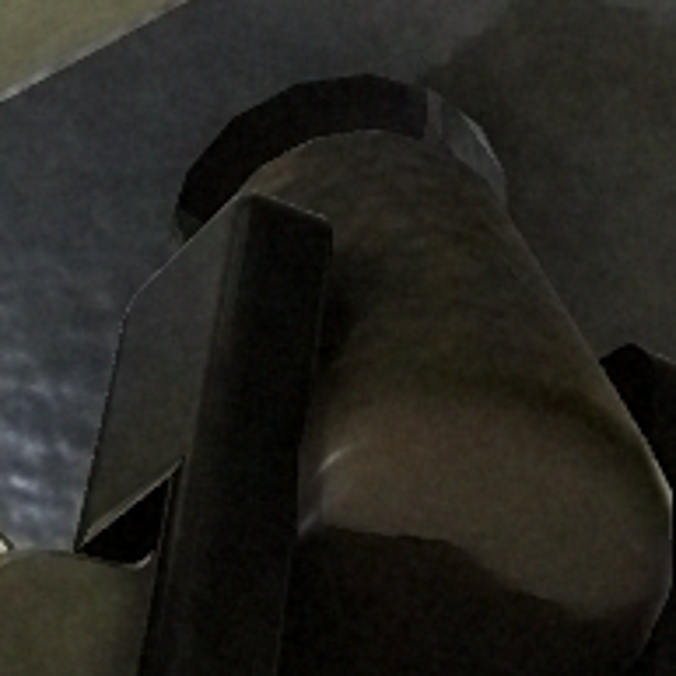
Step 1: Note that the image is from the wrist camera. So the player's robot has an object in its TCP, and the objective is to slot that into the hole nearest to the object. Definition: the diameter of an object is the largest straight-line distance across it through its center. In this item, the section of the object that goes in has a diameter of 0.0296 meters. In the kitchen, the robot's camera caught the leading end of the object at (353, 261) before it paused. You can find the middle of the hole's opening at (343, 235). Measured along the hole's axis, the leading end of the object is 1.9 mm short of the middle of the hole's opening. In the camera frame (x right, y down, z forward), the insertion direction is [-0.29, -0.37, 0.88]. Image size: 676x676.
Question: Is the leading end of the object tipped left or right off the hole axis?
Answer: right
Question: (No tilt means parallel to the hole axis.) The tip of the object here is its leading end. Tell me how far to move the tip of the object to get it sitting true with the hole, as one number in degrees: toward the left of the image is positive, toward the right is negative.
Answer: 2.0°
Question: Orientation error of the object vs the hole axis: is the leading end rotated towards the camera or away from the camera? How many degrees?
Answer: away, 2.9 deg
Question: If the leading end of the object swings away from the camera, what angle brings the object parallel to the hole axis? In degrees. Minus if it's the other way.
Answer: -2.9
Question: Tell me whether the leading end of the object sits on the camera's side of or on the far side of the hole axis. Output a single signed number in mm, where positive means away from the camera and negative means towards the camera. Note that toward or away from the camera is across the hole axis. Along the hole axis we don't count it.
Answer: 1.9
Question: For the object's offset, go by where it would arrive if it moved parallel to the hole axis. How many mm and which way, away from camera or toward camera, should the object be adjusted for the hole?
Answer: 1.9 mm toward the camera.
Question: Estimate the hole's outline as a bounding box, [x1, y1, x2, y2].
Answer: [170, 77, 506, 380]
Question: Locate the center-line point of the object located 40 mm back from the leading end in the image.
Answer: (451, 529)
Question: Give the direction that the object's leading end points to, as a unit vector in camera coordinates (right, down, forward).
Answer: [-0.24, -0.34, 0.91]
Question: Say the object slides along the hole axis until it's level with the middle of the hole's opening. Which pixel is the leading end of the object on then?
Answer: (348, 252)
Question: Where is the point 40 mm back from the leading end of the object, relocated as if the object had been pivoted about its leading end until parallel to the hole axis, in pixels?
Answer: (479, 541)
